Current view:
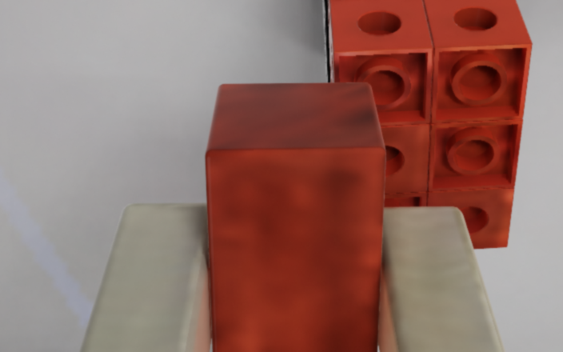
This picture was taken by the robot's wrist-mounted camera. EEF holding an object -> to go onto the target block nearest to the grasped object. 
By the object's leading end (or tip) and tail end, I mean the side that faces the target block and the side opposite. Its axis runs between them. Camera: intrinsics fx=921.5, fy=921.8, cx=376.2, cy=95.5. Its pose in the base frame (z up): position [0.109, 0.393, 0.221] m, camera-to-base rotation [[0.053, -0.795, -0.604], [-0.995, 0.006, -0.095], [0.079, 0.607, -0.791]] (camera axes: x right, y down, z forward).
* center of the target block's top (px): (428, 159)
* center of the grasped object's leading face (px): (294, 224)
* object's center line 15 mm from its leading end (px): (295, 266)
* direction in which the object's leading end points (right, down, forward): [-0.09, -0.38, 0.92]
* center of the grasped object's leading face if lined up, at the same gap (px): (438, 210)
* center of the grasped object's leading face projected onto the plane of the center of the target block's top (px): (294, 172)
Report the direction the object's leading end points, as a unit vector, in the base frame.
[-0.26, 0.00, -0.96]
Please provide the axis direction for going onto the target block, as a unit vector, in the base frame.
[0.00, 0.00, -1.00]
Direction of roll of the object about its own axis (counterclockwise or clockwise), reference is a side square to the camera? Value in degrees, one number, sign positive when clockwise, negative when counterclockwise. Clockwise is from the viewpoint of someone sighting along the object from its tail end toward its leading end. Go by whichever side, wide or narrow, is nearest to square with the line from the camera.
+0.8
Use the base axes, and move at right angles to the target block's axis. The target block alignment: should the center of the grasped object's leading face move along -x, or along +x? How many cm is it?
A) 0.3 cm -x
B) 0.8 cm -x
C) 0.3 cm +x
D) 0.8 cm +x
C
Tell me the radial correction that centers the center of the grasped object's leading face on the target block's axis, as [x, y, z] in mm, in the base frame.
[3.1, -28.1, 0.0]
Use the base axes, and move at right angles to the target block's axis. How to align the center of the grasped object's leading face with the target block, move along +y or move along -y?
-y
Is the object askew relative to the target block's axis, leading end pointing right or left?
left
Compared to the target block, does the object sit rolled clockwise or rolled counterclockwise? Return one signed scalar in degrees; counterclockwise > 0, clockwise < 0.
-3.3
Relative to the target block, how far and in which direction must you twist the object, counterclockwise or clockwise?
Twist it 3.3° counterclockwise.
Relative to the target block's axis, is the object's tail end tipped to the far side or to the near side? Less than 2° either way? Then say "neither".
near side
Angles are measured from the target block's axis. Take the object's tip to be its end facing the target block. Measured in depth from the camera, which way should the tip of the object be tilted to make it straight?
Toward the camera
